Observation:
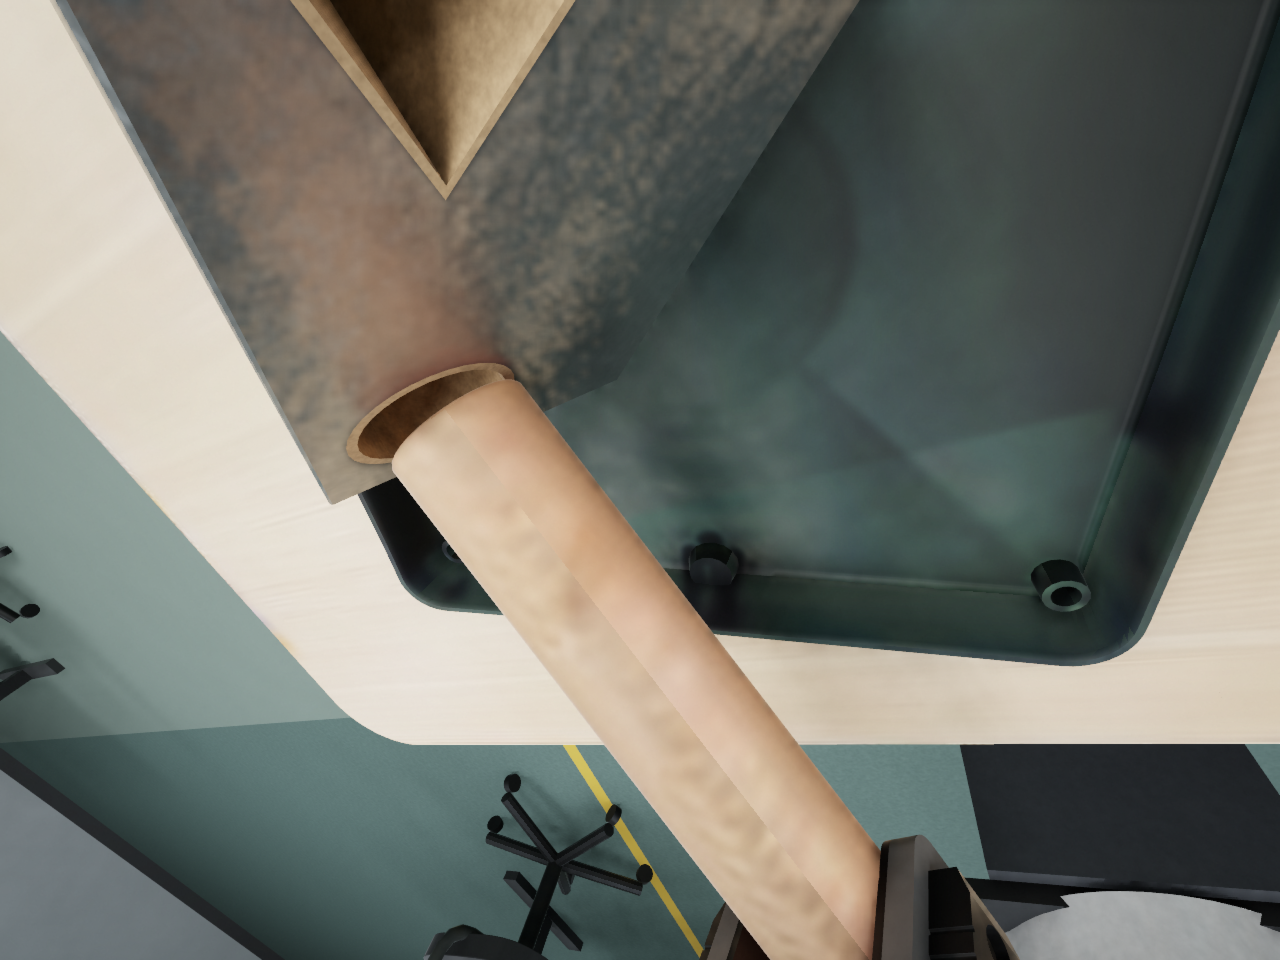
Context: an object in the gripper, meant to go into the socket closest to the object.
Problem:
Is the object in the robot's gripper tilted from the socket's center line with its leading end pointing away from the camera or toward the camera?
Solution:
toward

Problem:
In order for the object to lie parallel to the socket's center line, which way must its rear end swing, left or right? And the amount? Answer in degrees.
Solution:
7° left

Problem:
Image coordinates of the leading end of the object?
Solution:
[456, 423]

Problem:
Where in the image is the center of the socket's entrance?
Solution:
[436, 416]

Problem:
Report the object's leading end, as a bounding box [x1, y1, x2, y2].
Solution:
[388, 376, 518, 469]

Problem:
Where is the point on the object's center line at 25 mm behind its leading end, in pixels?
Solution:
[538, 529]

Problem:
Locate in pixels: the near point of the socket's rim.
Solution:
[417, 387]

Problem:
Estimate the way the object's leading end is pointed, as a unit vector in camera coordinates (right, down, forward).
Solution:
[-0.61, -0.79, -0.01]

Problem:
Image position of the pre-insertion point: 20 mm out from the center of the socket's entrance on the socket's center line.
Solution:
[489, 506]

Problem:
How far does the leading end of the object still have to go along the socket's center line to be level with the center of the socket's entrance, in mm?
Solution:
3.3 mm

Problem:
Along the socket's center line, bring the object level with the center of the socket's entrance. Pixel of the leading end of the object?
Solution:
[448, 409]
